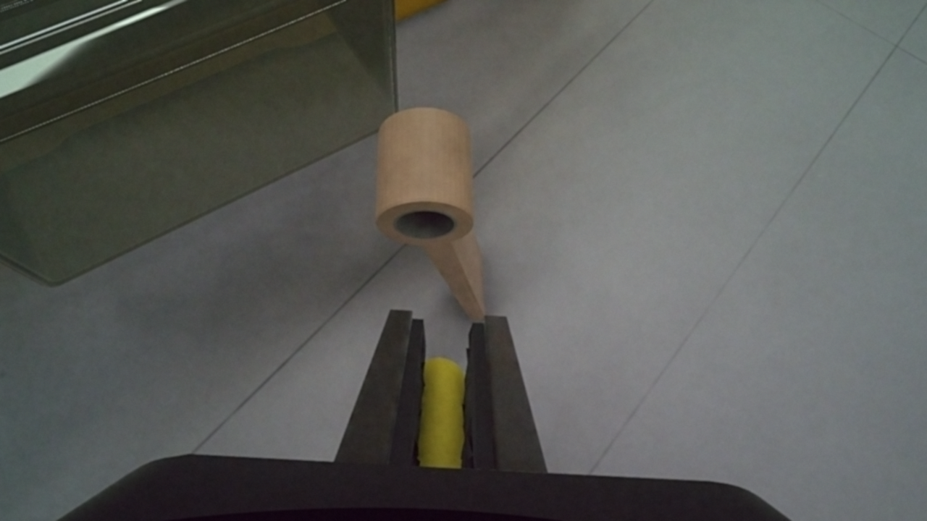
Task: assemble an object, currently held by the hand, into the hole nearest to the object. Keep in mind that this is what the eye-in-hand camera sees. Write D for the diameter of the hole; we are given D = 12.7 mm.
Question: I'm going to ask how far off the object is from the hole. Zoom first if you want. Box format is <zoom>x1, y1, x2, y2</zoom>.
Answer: <zoom>250, 121, 650, 521</zoom>
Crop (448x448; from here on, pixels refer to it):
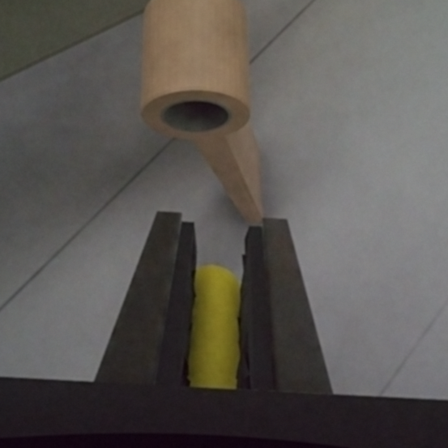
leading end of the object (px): [210, 267]
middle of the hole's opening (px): [196, 116]
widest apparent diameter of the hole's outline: 65 px
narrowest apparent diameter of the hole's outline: 30 px
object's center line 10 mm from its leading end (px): [211, 324]
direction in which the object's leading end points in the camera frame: [-0.04, -0.85, 0.53]
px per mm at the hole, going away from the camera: 2.4
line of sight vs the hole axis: 63°
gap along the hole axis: 30.1 mm
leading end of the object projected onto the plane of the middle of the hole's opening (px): [208, 112]
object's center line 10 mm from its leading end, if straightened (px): [211, 326]

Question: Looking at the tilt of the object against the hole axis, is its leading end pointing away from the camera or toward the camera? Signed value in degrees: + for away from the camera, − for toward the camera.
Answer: 8

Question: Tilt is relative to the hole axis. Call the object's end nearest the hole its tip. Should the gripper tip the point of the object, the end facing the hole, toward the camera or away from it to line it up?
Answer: Toward the camera

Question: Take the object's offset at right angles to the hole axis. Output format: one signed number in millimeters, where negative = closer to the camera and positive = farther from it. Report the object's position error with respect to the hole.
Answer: -1.6

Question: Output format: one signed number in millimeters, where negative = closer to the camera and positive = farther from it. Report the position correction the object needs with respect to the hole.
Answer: 1.6
